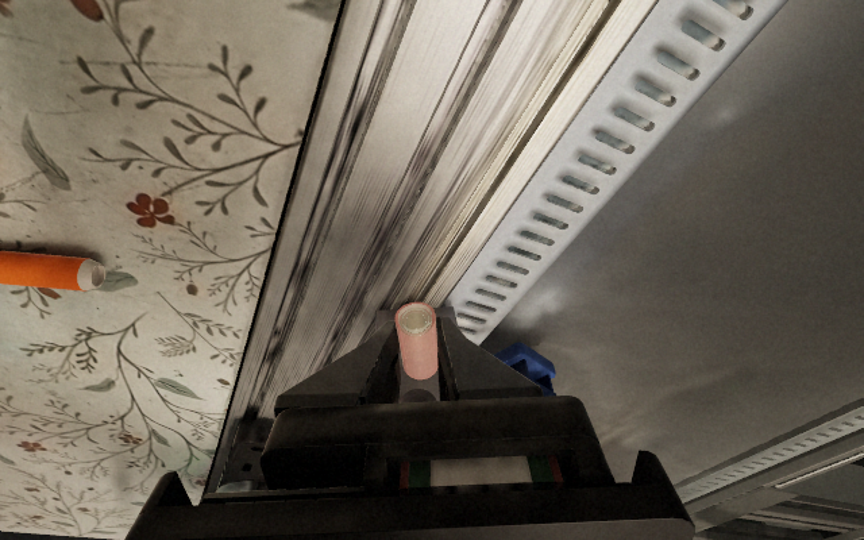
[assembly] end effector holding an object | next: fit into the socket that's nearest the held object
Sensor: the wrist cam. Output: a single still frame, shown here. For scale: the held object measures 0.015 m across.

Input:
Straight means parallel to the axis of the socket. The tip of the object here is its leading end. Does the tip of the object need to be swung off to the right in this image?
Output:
No.
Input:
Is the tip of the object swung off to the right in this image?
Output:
Yes.
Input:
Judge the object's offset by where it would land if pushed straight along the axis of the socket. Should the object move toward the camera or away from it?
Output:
toward
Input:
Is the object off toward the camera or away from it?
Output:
away
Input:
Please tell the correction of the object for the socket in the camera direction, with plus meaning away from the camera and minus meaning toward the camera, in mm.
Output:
-7 mm
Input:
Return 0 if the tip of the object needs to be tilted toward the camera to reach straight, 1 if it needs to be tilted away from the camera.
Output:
0
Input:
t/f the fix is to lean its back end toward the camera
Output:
false
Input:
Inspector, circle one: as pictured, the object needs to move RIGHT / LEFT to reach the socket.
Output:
Right
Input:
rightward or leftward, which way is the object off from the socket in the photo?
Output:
leftward
